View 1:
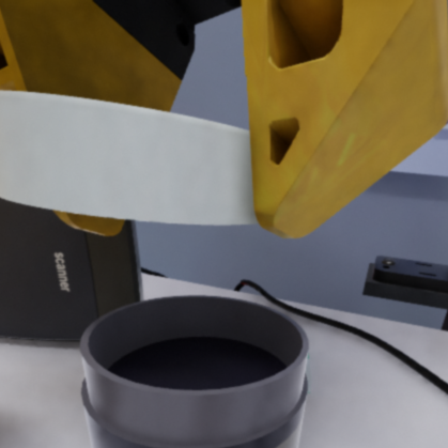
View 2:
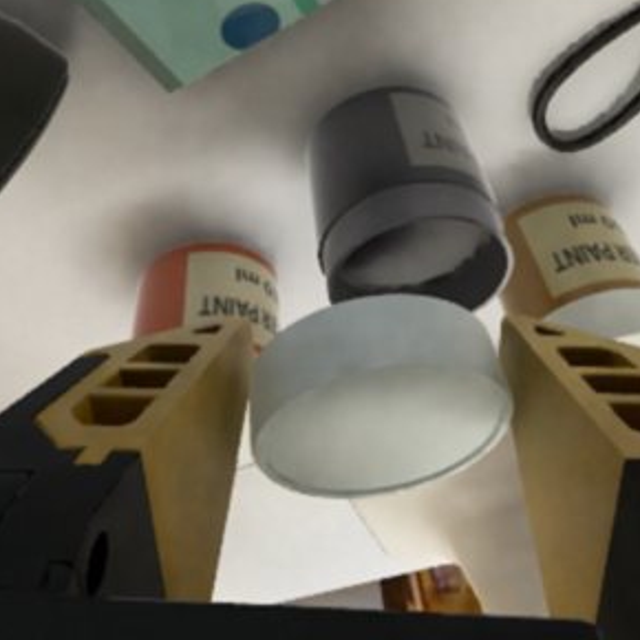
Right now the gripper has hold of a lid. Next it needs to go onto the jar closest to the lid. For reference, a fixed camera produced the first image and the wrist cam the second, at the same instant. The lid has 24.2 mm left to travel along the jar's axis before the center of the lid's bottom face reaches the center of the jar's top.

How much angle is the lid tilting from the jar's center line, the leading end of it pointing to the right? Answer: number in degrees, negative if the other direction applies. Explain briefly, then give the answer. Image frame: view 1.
Leading end at [151, 206]
10 mm back along its center line: [149, 155]
If it were straight, that would be at [148, 155]
The difference has a component of 1.3 px to the right
At about 5.11 px/mm, that's 1.3 / 5.11 = 0.3 mm
Its rear end leans asin(0.3 / 10) = 2° that way, so its leading end points to the left
Answer: -2
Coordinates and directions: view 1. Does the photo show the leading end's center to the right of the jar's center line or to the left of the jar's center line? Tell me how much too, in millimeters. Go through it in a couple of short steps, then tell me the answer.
Leading end at [151, 206], jar at [201, 331]
Gap along the axis ≈ 24.2 mm
Pushed straight on, it lands at [157, 308]
Its miss has a component of 42.8 px to the left
Scale that way ≈ 4.33 px/mm
Offset = 42.8 / 4.33 = 9.9 mm
Answer: 9.9 mm left
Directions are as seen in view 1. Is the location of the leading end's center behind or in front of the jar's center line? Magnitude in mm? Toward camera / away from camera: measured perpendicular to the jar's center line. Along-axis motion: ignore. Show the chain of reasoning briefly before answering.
View 1: leading end at [151, 206], jar at [201, 331]
View 2: leading end at [371, 370], jar at [420, 280]
Let g be the gap along the axis, d the offset away from view 1's camera, and s the offset to the right in view 1
s ≈ -9.9 mm
In view 1 it looks 27.5 mm out along the axis: 0.9 g + 0.43 d + 0.03 s = 27.5
In view 2 it looks 16.1 mm out along the axis: 0.82 g - 0.48 d - 0.31 s = 16.1
Solving: g = 24.1 mm, d = 14.1 mm
Answer: 14.1 mm behind
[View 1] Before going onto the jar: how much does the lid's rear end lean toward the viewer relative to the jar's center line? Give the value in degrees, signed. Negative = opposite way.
-1
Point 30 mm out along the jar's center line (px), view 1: [201, 185]
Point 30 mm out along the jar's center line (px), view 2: [451, 392]
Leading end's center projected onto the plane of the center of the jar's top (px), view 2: [355, 280]
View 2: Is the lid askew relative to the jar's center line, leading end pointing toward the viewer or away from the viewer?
Away
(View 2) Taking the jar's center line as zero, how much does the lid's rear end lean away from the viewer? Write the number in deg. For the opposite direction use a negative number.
-2
